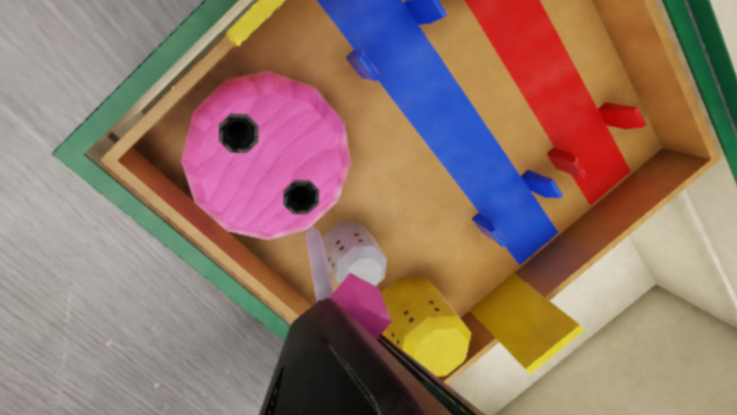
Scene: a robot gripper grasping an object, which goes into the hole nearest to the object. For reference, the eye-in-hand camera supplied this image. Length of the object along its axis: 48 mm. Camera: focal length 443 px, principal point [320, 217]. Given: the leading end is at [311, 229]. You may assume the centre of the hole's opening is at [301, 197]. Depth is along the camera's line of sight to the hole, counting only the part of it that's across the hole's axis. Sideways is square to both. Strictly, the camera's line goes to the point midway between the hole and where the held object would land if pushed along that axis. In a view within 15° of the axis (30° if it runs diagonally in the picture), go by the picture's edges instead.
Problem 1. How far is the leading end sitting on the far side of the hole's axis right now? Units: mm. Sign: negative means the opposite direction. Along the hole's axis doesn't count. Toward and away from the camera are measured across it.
7.1
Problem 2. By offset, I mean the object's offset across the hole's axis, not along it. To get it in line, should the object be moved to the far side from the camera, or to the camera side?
To the camera side, 7.1 mm.
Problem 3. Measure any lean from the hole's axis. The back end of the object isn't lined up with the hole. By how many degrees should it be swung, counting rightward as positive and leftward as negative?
+7°
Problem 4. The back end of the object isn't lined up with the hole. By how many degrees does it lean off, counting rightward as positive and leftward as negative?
-7°
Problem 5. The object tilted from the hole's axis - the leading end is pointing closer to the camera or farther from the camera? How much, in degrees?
Closer, 3 degrees
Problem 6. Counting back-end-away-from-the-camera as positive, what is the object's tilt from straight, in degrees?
3 degrees
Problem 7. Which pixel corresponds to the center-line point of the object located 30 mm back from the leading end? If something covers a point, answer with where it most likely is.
[325, 296]
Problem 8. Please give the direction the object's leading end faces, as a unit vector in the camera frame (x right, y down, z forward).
[-0.11, -0.44, 0.89]
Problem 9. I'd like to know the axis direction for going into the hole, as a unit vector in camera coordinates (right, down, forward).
[-0.20, -0.35, 0.91]
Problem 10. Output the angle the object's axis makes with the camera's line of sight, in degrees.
28 degrees
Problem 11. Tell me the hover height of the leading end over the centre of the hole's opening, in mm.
6.4 mm
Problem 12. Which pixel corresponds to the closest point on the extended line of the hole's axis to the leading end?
[305, 205]
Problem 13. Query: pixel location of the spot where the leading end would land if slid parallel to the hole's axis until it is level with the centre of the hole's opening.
[307, 220]
